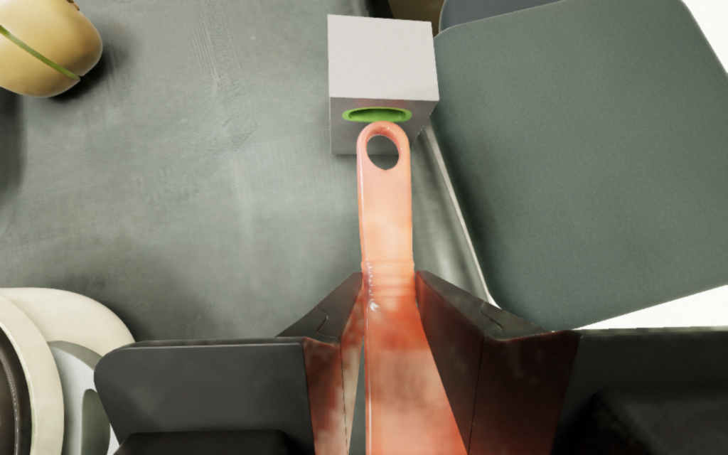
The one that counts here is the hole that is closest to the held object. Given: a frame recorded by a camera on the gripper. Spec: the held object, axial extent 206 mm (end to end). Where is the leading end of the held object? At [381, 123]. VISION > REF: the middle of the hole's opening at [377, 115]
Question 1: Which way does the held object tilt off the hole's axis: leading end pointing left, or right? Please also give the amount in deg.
Left, 1 deg
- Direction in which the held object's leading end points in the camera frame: [-0.05, -0.97, 0.22]

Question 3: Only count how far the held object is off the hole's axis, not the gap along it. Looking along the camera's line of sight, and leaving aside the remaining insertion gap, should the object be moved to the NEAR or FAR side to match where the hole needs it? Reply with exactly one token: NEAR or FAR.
NEAR

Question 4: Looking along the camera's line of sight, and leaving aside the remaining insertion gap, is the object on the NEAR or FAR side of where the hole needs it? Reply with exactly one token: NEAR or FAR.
FAR
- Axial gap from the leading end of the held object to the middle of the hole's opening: 2.1 mm
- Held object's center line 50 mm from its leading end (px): [389, 228]
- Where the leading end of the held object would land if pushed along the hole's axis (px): [381, 119]

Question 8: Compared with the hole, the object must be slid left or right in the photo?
Left

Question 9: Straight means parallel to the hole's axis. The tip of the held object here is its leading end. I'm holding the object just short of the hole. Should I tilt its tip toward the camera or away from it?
Toward the camera.

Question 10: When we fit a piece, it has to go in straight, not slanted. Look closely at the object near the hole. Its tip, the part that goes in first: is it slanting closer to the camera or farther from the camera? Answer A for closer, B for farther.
B
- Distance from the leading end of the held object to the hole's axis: 4.2 mm
